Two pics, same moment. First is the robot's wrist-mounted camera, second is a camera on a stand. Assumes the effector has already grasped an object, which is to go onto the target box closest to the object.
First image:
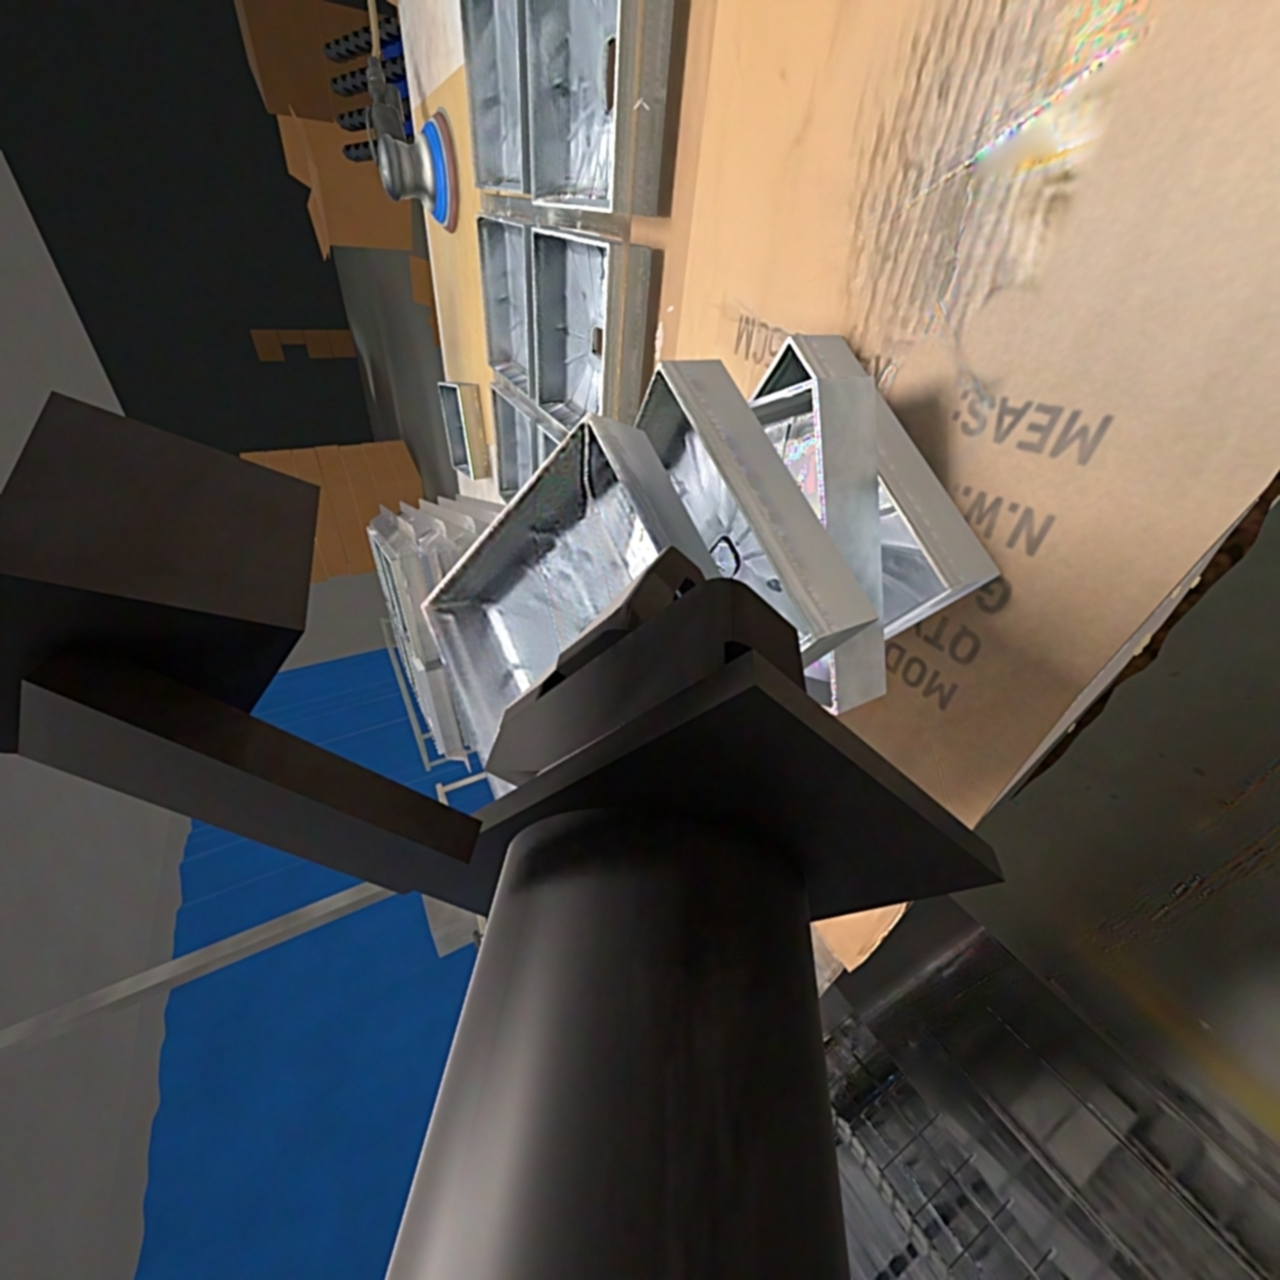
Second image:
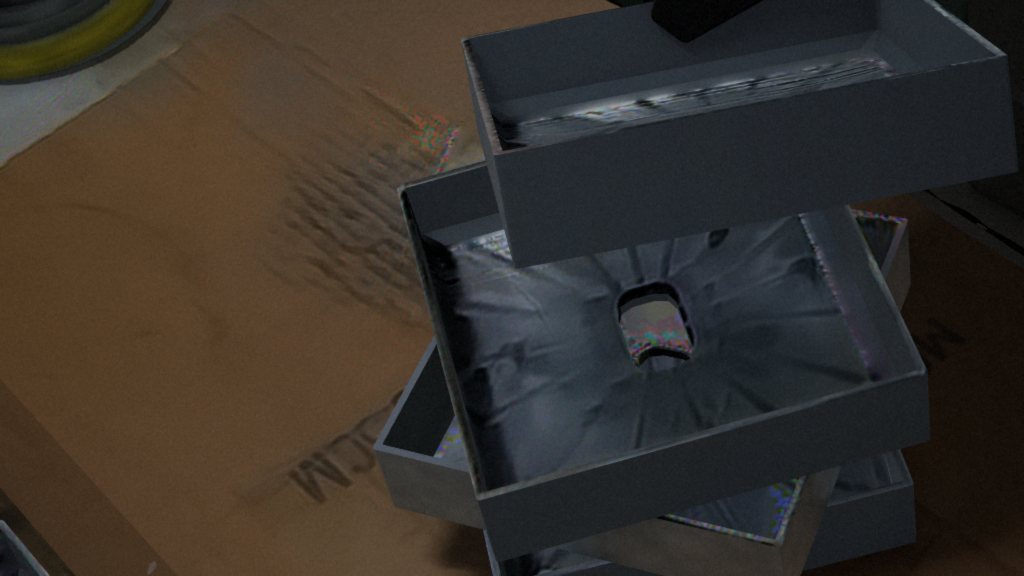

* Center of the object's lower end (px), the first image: [606, 656]
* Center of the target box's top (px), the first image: [669, 578]
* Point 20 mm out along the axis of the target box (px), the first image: [632, 587]
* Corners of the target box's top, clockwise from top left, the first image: [659, 358], [819, 639], [676, 743], [588, 545]
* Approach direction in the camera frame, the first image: [0.87, -0.25, 0.43]
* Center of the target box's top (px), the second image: [644, 273]
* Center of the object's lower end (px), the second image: [721, 152]
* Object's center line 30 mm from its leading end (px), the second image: [705, 50]
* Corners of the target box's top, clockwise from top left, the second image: [394, 184], [789, 75], [930, 374], [475, 502]
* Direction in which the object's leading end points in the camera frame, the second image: [0.18, 0.92, 0.35]
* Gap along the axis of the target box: 44.2 mm
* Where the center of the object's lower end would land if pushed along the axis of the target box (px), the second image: [735, 256]
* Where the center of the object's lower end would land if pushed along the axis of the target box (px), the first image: [691, 632]
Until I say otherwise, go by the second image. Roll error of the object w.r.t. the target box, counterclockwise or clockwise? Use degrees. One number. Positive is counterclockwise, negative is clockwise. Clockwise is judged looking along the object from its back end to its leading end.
-2
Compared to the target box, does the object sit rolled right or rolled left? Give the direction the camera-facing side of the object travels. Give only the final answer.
Left
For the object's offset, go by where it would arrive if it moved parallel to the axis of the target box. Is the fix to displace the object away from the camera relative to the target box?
No
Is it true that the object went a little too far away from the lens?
Yes
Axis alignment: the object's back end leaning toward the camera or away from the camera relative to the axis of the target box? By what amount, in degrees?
Away, 27°
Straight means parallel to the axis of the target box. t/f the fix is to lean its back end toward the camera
true
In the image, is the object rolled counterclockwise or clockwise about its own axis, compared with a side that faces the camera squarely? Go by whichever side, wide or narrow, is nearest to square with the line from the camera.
Counterclockwise
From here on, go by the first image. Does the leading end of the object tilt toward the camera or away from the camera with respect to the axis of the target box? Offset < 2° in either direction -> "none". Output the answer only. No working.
Away
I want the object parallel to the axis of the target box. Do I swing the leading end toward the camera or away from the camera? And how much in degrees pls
Toward, 26°
